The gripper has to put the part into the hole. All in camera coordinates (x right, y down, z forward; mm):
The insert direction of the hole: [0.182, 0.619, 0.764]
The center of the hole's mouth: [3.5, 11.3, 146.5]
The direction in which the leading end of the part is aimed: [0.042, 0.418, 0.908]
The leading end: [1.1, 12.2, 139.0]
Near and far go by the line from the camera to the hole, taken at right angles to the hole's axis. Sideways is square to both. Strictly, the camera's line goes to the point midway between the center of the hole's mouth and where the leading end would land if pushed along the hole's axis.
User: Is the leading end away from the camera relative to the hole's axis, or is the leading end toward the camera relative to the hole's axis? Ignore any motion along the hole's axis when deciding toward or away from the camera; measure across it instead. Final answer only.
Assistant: Toward

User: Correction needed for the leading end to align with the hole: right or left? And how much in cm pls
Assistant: 0.3 cm right

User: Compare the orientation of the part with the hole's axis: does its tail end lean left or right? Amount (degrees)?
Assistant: 4.2° right

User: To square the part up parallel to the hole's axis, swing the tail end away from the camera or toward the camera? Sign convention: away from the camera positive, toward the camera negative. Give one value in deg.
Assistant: 15.8
